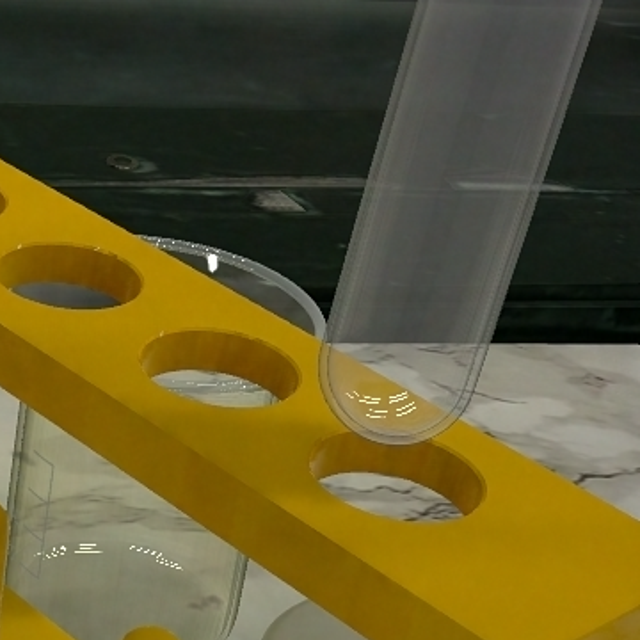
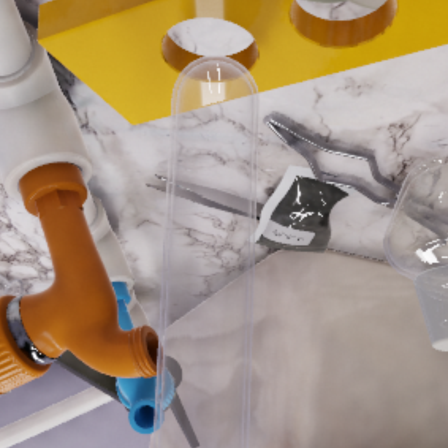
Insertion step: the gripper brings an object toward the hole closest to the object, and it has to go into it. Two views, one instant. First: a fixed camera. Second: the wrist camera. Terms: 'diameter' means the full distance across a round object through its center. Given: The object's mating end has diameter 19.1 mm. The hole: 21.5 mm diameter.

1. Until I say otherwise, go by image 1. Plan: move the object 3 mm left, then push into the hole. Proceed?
No. That move goes the wrong way. Tilt the object's back end 3° left, pivoting on its leading end. Shift the object 3 mm right. Then guide it straight in.
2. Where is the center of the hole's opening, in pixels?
(396, 473)
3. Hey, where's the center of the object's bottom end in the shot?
(377, 434)
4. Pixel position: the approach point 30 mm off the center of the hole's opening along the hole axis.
(446, 261)
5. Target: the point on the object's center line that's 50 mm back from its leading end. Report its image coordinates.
(489, 62)
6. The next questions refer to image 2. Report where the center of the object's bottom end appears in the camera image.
(217, 62)
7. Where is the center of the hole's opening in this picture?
(210, 52)
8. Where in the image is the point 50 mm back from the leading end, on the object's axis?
(208, 278)
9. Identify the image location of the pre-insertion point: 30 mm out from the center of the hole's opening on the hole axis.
(204, 171)
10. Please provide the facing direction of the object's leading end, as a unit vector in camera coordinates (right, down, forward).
[0.03, -0.99, 0.16]
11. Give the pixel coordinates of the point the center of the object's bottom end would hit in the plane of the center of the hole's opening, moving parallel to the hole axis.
(218, 44)
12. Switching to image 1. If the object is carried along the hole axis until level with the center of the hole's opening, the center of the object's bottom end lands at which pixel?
(369, 465)
